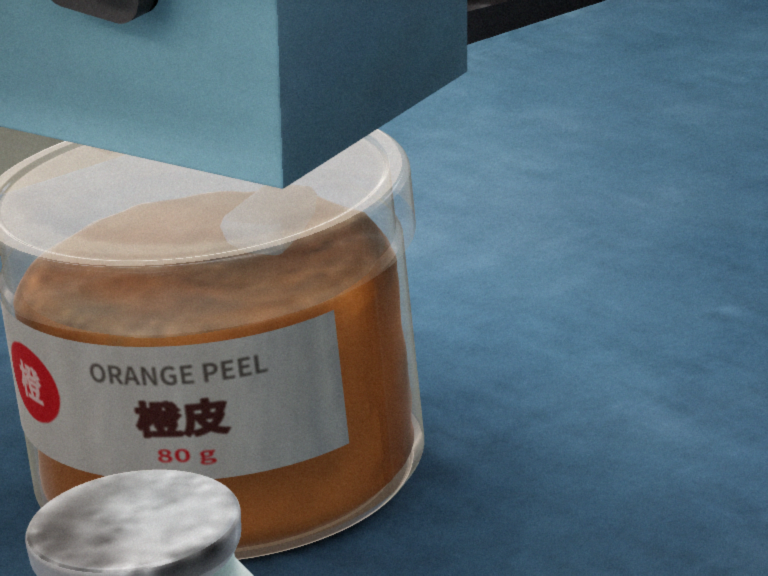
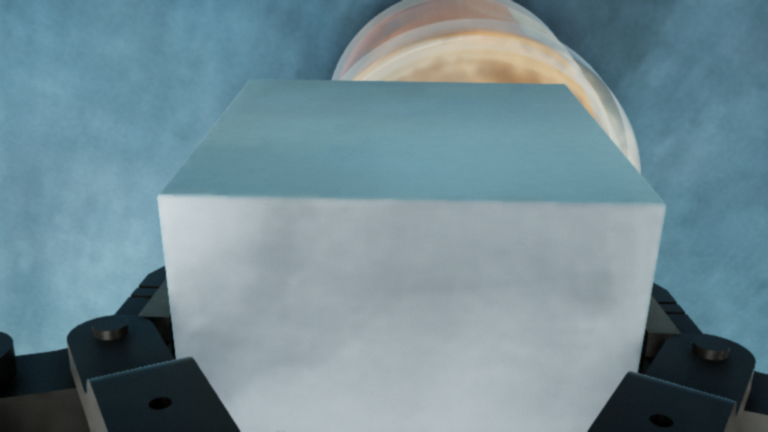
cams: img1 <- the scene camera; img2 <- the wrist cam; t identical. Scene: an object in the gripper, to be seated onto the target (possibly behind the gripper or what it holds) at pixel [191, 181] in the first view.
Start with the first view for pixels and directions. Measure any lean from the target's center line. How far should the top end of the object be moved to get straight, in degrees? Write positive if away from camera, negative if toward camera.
+2°

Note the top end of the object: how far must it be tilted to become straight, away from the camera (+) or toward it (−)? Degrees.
2°

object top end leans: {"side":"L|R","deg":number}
{"side":"R","deg":5}

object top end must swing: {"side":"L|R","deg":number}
{"side":"L","deg":5}

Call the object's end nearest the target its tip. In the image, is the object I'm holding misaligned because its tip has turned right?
No

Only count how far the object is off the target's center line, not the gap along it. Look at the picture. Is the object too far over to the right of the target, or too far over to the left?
right

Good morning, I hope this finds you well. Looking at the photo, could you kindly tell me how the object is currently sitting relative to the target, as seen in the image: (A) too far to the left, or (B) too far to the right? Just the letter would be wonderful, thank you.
B

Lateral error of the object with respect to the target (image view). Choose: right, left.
Right

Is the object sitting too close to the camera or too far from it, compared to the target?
Too far

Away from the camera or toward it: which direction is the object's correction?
Toward the camera.
